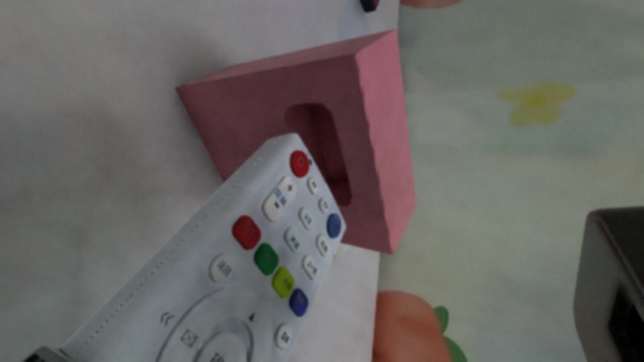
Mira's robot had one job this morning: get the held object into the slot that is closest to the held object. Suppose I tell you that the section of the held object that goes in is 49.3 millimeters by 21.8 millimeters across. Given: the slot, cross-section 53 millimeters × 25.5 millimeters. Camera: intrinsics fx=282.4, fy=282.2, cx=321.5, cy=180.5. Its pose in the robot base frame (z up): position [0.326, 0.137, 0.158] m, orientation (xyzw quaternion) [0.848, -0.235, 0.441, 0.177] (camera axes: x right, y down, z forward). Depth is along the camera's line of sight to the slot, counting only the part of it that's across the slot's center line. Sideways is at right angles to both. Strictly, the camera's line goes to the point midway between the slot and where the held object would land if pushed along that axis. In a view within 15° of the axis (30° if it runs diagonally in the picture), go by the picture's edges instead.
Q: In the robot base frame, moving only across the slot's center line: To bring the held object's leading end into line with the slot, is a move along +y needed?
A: Yes

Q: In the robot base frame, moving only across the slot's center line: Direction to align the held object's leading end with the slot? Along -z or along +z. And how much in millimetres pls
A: -z, 4.8 mm

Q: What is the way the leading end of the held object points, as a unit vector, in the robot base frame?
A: [0.99, 0.08, -0.11]

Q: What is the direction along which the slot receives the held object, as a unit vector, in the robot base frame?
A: [1.00, 0.00, 0.00]

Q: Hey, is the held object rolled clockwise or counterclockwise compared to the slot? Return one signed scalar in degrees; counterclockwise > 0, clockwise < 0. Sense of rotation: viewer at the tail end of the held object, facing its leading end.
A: 8

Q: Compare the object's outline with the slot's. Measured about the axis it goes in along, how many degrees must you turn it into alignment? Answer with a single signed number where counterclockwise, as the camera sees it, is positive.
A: -8 degrees

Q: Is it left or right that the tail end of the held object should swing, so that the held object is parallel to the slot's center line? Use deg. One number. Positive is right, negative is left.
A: -7

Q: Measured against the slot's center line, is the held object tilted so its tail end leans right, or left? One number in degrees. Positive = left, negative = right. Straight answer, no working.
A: -7

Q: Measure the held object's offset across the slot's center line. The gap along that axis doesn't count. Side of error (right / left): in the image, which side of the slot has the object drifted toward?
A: Right
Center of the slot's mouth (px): (319, 159)
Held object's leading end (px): (310, 183)
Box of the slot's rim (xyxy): [285, 102, 351, 206]
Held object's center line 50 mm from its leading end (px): (240, 289)
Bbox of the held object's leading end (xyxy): [273, 131, 344, 223]
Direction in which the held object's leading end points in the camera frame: [0.39, -0.62, 0.68]
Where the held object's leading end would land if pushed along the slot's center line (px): (329, 163)
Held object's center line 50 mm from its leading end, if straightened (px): (222, 277)
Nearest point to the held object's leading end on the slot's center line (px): (300, 178)
